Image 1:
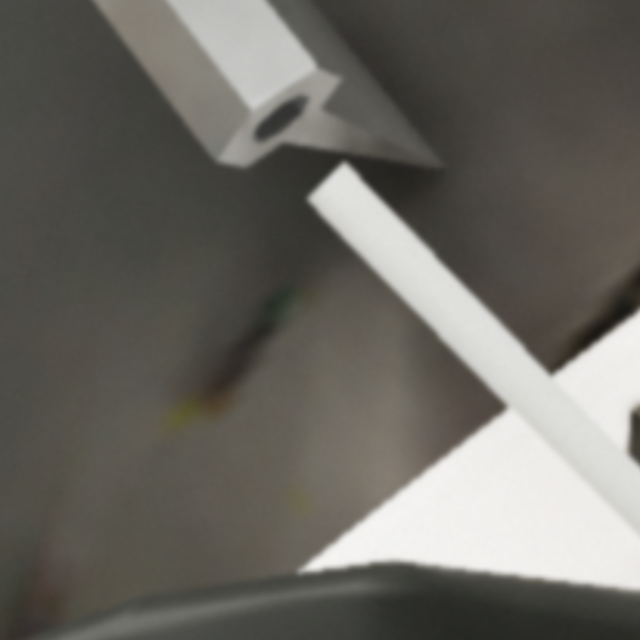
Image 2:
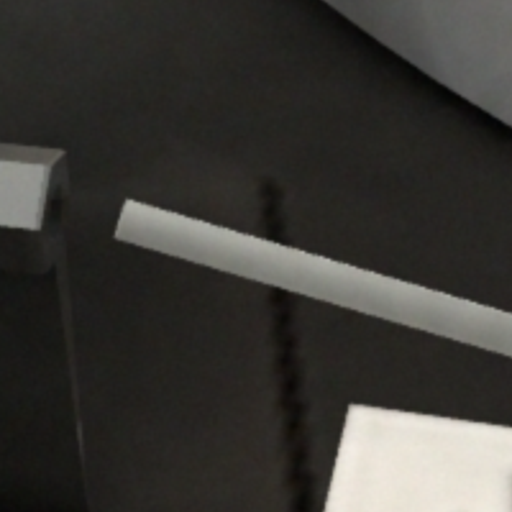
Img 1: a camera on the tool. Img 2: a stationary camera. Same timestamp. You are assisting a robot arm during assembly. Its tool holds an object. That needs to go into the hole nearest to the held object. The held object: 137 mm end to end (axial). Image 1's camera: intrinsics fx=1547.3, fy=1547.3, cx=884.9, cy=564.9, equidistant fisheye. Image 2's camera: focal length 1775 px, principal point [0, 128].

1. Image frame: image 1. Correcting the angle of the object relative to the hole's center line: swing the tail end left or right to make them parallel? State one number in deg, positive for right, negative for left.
-5

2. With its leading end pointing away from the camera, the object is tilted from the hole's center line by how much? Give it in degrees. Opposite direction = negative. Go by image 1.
-16
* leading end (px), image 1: [325, 180]
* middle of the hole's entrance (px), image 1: [280, 118]
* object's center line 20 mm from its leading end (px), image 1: [482, 342]
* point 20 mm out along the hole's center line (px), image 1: [417, 292]
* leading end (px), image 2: [120, 218]
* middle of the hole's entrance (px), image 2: [55, 212]
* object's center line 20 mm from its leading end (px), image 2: [302, 272]
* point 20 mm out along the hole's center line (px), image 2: [242, 233]
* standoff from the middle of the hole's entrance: 7.1 mm
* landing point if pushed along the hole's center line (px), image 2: [55, 211]
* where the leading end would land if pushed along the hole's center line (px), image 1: [277, 119]

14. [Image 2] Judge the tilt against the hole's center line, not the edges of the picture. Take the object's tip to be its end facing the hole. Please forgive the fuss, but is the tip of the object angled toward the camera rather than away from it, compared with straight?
Yes
